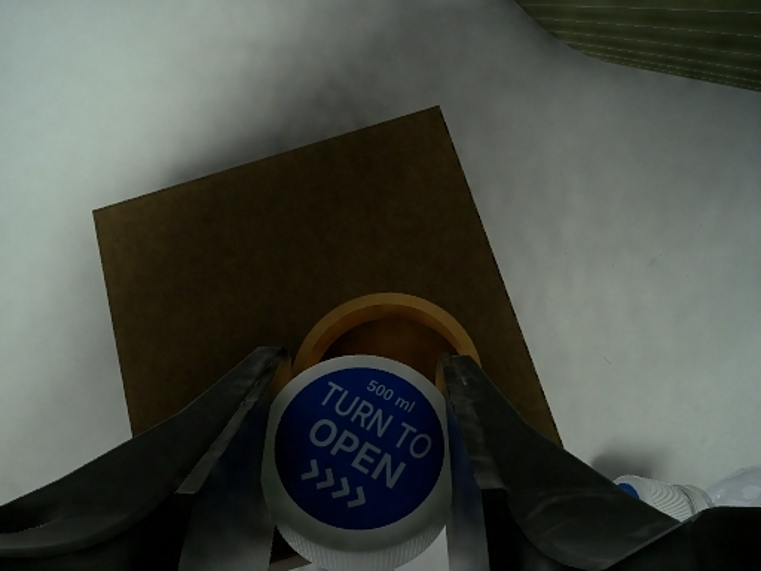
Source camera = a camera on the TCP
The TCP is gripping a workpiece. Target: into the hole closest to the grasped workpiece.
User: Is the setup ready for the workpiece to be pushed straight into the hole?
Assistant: Not yet. Tilt the workpiece's tail end 5.9° left and 11.1° toward the bottom of the picture, pivoting on its leading end. Shift the workpiece 2.2 mm right and 19.7 mm toward the top of the picture. Then guide it straight in.
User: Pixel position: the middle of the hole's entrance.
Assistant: (385, 384)
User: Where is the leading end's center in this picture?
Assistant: (361, 477)
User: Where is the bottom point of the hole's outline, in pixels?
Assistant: (385, 470)
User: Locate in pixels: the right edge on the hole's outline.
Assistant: (471, 382)
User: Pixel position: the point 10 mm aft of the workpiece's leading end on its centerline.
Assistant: (360, 455)
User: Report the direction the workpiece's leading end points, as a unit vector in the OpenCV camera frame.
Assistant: [0.00, 0.51, 0.86]
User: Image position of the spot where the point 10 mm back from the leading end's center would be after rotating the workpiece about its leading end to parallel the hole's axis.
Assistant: (352, 468)
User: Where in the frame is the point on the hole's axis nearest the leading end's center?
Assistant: (374, 358)
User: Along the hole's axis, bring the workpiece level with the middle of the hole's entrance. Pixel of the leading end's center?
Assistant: (373, 490)
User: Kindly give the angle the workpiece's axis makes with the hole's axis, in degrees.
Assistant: 12.6°
